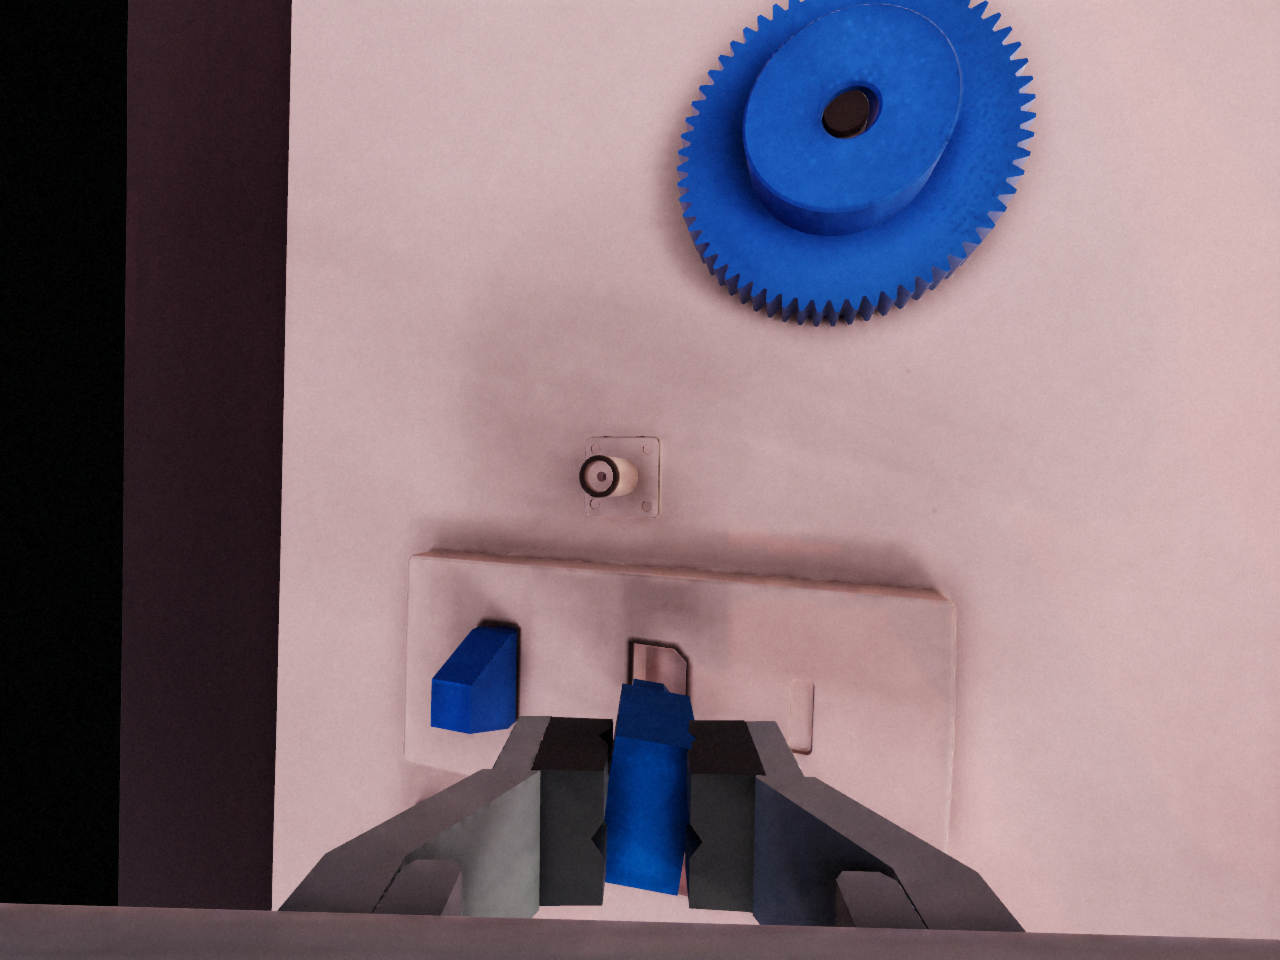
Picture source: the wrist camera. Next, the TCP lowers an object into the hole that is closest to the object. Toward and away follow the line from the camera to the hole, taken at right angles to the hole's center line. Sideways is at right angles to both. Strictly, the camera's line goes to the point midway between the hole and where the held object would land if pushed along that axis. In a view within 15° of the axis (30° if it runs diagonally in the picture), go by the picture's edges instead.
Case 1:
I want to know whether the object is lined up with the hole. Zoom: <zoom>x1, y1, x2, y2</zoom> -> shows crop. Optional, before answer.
<zoom>490, 580, 760, 850</zoom>
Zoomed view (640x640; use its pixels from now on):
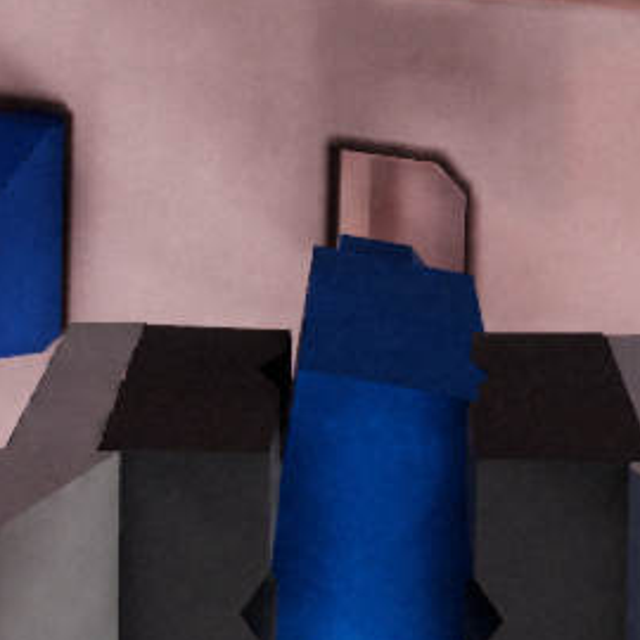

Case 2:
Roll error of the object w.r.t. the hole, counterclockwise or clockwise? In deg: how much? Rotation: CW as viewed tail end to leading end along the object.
clockwise, 8 degrees

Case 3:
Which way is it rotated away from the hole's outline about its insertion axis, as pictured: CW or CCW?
CW

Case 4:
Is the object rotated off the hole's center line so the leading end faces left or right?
left

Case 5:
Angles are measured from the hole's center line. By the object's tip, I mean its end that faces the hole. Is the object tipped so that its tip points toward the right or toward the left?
Its tip points toward the left.

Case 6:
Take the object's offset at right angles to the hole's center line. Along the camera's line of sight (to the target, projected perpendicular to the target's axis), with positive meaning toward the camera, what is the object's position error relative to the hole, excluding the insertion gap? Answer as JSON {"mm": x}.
{"mm": -1}

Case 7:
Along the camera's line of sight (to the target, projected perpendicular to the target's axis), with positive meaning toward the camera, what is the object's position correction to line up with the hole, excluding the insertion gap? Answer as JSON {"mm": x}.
{"mm": 1}

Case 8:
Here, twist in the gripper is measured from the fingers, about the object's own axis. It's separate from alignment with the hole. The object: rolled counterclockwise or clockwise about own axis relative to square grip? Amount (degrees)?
clockwise, 9 degrees

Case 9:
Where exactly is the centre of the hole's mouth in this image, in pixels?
(398, 272)

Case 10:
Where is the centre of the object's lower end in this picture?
(371, 343)

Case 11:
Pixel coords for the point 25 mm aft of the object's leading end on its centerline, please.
(368, 555)

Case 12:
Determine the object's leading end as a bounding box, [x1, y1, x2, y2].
[307, 234, 431, 445]

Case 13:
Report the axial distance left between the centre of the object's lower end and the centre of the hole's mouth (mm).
10 mm

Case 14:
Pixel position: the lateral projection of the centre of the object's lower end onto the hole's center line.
(369, 320)

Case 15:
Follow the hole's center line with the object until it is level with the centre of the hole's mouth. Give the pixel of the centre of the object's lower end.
(400, 292)
